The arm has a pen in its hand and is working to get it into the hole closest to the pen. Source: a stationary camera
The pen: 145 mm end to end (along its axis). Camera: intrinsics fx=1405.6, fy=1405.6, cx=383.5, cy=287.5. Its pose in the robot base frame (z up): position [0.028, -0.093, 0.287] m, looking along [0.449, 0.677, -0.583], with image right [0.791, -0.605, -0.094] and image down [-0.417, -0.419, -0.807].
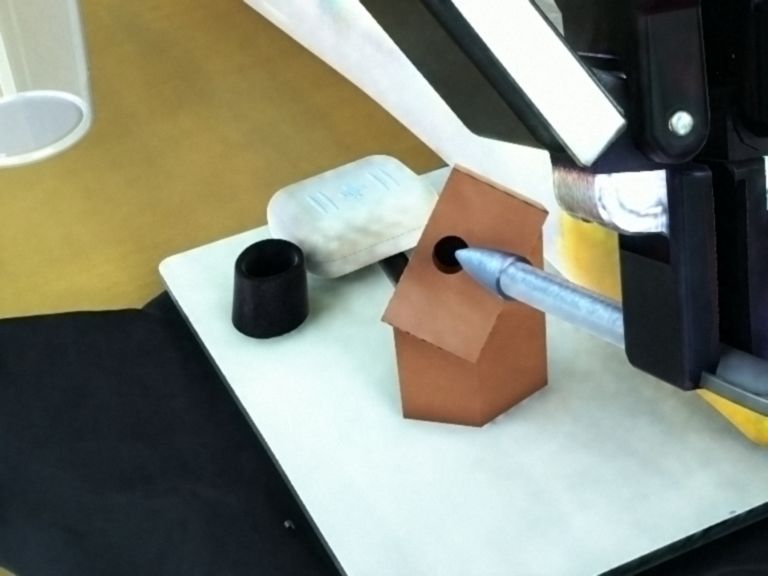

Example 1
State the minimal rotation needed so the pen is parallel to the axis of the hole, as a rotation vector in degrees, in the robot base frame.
[-13, -5, -22]
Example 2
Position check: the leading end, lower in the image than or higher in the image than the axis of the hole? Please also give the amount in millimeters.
0.4 mm higher
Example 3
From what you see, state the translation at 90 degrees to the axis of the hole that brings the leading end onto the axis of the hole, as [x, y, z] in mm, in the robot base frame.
[-1.6, 1.0, -0.3]
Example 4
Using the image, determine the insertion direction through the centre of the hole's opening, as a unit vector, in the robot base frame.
[0.54, 0.68, -0.49]
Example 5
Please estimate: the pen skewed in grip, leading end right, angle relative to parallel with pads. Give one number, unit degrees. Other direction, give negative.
0.3
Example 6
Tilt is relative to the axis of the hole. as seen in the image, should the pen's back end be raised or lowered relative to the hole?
it should be raised.
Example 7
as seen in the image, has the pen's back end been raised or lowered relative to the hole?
it's been lowered.
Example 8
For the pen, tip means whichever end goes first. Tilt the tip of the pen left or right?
Right
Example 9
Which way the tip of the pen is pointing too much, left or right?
It points too much to the left.
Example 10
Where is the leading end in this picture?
[458, 253]
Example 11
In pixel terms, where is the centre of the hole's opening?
[450, 254]
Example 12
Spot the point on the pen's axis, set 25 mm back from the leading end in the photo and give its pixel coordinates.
[506, 274]
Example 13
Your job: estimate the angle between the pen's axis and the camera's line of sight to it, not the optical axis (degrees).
27.1
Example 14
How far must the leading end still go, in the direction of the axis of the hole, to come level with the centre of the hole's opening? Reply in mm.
Unclear when looking along the axis: about 0 to 23 mm. A side view would help.
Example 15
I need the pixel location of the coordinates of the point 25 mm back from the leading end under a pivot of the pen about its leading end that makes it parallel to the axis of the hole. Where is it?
[457, 264]
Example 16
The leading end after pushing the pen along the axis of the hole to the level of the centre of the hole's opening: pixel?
[458, 253]
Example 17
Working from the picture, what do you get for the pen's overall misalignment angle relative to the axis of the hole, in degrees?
26.0
